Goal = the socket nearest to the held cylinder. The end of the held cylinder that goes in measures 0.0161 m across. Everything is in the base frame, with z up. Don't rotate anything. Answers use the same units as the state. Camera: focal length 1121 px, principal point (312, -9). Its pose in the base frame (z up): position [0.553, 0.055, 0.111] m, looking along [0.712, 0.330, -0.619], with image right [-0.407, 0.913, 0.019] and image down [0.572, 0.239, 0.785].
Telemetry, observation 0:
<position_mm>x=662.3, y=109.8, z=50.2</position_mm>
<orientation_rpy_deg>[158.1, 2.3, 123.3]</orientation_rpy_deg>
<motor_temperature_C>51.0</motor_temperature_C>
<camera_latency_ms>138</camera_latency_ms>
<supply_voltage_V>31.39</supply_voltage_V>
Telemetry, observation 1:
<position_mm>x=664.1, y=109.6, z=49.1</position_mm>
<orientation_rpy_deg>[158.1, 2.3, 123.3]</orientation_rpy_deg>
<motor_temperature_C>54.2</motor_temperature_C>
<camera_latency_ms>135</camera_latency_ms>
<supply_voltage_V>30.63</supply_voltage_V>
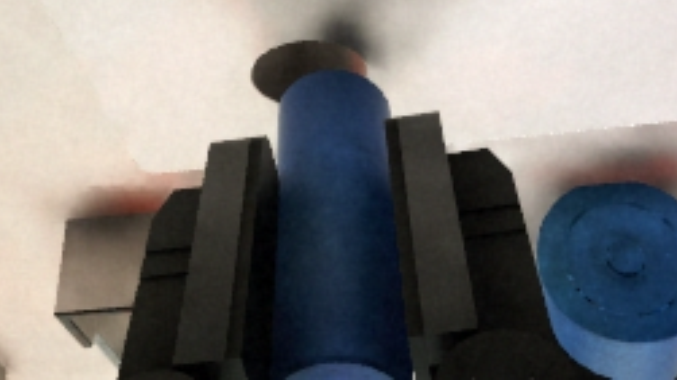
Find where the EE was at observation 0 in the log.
x=662.3, y=109.8, z=50.2
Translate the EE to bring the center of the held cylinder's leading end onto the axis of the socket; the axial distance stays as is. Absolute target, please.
x=665.0, y=106.2, z=49.1
